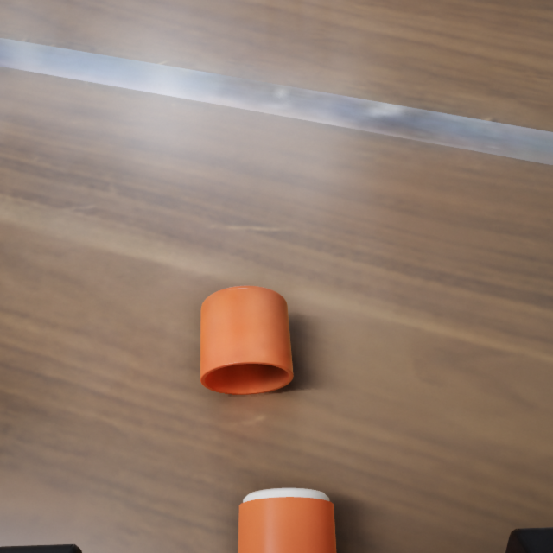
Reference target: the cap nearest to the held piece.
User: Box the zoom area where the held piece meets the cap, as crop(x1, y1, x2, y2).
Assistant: crop(140, 213, 480, 553)
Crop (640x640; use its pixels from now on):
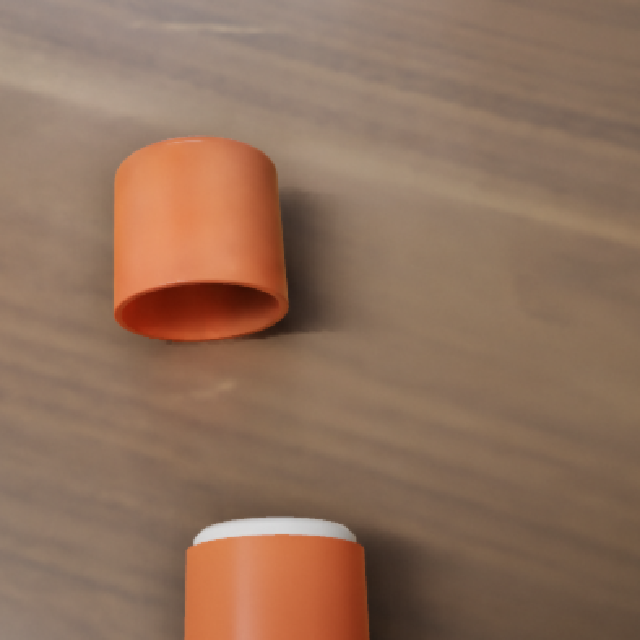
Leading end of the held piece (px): [274, 532]
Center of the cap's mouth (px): [201, 313]
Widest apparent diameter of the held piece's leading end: 161 px
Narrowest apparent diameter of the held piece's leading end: 32 px
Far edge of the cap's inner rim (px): [204, 339]
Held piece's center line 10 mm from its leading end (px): [276, 610]
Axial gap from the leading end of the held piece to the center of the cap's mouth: 33.2 mm
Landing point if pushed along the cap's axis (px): [259, 307]
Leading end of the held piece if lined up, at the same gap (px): [210, 538]
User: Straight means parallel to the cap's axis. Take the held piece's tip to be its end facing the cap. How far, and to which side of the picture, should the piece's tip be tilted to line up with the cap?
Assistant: 3° to the left
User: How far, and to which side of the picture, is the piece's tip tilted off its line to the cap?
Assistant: 3° to the right
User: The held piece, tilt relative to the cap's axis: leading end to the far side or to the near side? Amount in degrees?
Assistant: Far side, 1 degree
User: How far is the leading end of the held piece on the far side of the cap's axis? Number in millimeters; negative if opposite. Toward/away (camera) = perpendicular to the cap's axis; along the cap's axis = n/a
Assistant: -0.9
